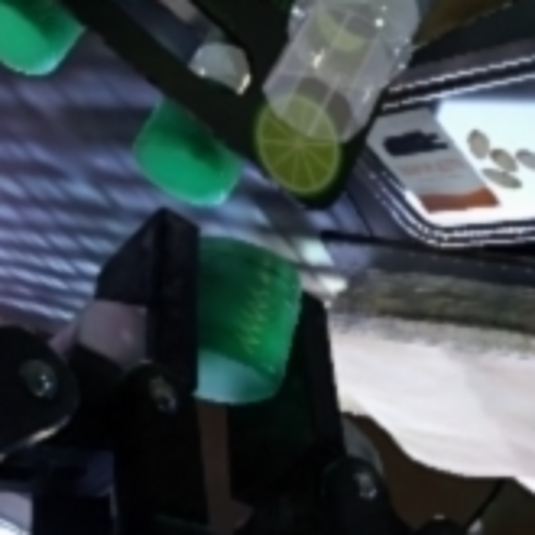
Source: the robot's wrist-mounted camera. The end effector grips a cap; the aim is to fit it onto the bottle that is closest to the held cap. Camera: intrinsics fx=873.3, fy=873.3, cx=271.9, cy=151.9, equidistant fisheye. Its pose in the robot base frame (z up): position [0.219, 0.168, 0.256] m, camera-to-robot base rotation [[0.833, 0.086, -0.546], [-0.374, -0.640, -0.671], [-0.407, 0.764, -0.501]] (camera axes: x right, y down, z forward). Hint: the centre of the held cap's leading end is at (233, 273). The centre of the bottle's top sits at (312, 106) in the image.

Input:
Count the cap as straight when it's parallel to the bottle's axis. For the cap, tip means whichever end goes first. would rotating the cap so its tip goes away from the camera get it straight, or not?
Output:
no
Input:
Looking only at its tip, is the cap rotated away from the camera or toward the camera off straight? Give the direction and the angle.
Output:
Away from the camera, 7°
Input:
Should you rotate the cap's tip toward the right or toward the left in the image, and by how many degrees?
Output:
Toward the right, 11°
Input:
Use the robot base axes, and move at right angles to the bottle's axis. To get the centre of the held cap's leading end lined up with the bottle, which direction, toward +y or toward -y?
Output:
+y
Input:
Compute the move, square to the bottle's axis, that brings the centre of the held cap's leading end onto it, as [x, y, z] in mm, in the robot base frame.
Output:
[5.1, 8.5, 0.0]
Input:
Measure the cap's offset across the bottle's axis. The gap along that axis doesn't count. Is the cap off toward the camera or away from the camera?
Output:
away from the camera
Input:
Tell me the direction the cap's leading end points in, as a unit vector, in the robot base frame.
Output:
[-0.22, 0.03, -0.97]
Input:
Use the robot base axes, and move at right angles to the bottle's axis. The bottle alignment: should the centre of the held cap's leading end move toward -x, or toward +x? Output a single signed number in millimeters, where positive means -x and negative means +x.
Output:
-5
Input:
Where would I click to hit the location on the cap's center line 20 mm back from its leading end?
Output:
(207, 372)
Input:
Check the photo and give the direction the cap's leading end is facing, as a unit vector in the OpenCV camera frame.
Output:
[0.20, -0.78, 0.59]
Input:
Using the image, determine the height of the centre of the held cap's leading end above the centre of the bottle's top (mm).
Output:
33 mm
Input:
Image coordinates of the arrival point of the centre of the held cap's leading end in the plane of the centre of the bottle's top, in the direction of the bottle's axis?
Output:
(305, 134)
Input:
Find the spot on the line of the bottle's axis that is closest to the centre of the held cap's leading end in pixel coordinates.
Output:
(237, 251)
